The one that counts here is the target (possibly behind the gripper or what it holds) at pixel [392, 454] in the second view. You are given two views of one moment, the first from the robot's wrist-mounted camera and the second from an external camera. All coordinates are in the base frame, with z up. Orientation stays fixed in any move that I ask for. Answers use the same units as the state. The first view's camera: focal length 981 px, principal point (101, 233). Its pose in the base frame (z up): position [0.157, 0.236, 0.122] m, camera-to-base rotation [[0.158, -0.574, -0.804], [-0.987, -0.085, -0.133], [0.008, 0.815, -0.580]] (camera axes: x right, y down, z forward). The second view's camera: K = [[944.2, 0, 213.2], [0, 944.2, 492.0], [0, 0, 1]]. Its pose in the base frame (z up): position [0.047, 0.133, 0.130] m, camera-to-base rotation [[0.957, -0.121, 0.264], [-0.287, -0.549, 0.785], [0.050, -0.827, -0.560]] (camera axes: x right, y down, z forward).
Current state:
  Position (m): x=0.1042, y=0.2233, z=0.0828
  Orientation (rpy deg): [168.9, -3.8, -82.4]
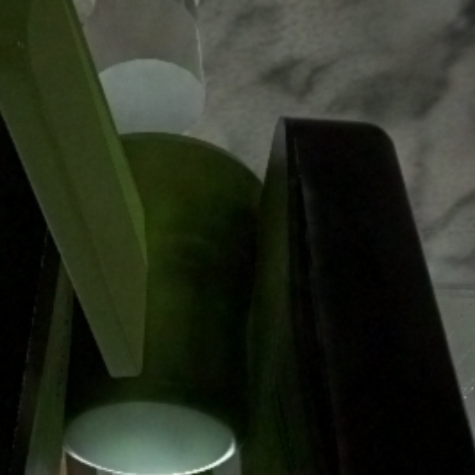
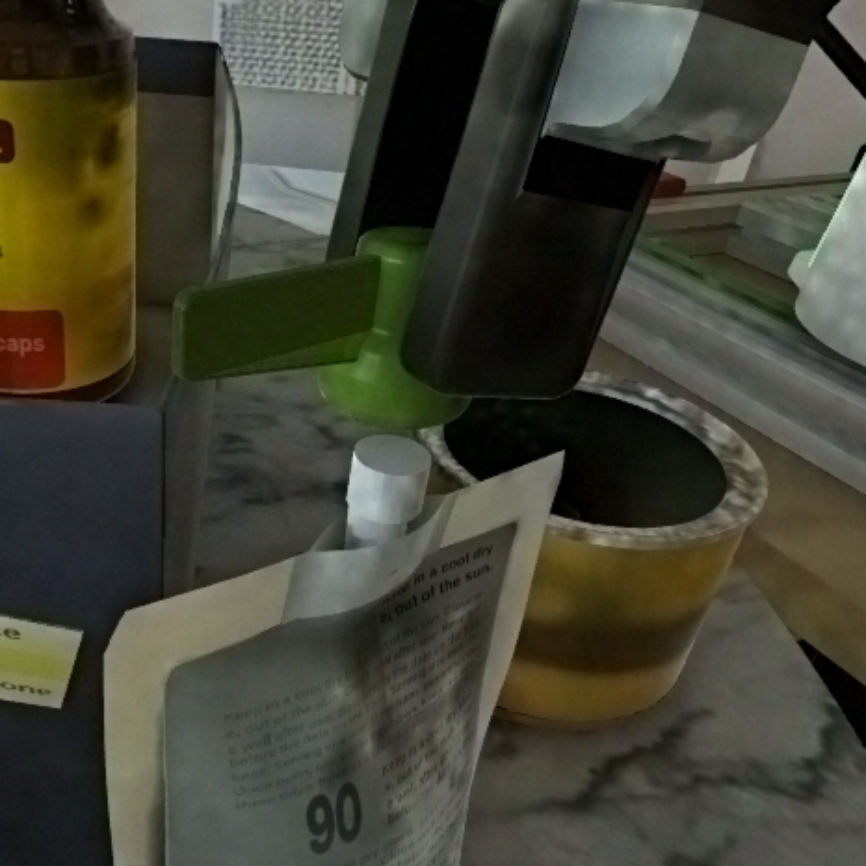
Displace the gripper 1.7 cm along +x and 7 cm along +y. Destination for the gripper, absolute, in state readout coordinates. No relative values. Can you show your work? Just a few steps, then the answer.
Now at x=0.1042, y=0.2233, z=0.0828
Move by x=0.0170, y=0.0700, z=0.0000
x: 0.1042 + 0.0170 = 0.1212
y: 0.2233 + 0.0700 = 0.2933
z: 0.0828 + 0.0000 = 0.0828
Final answer: x=0.1212, y=0.2933, z=0.0828
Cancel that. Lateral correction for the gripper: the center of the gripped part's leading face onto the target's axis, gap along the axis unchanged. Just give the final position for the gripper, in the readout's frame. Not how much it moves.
x=0.1062, y=0.2242, z=0.0828
